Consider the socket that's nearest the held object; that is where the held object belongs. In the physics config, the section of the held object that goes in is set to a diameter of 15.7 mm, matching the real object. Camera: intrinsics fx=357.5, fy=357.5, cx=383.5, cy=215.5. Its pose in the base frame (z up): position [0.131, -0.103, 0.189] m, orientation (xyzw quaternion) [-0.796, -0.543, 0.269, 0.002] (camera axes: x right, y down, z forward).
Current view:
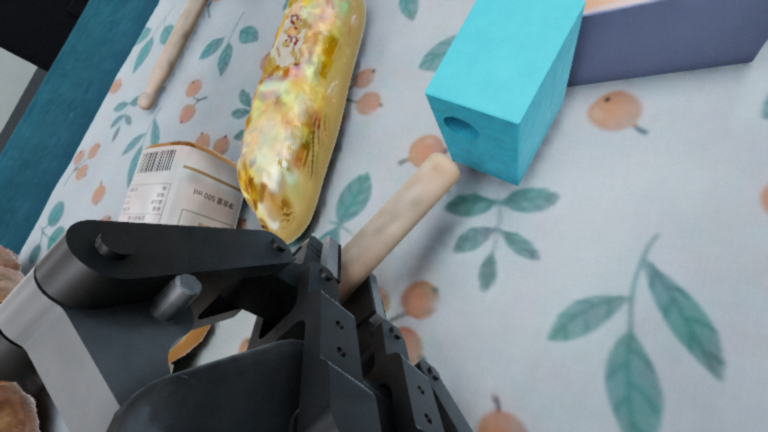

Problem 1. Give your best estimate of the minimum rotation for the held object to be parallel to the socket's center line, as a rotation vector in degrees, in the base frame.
[5, 4, 12]
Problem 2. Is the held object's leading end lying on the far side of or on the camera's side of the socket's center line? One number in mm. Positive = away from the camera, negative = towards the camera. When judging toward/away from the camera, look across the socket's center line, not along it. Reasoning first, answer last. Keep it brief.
Leading end at (451, 160), socket at (461, 128)
Gap along the axis ≈ 16.2 mm
Pushed straight in, it lands at (469, 127)
Its miss has a component of 3.9 px towards the camera
Scale that way ≈ 0.88 px/mm
Offset = 3.9 / 0.88 = 4.4 mm
Final answer: -4.4
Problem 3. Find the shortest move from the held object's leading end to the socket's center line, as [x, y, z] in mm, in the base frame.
[-3.4, -2.9, -2.7]
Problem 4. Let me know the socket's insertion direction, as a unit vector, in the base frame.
[-0.65, 0.76, 0.00]
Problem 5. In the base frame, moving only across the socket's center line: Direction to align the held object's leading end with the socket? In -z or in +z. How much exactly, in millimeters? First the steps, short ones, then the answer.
Move right ≈ -2.9 mm, along [0.68, 0.58, -0.45]
Move away from the camera ≈ 4.4 mm, along [-0.34, -0.29, -0.90]
z: -2.9 × -0.45 + 4.4 × -0.9 = -2.7 mm
Final answer: -z, 2.7 mm
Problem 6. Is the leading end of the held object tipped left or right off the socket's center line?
Right
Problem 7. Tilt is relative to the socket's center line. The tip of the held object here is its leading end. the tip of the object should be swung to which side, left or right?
left
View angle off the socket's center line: 69°
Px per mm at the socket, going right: 2.3
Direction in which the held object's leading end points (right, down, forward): [0.69, -0.73, 0.05]
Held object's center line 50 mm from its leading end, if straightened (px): (393, 264)
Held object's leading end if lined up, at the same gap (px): (443, 160)
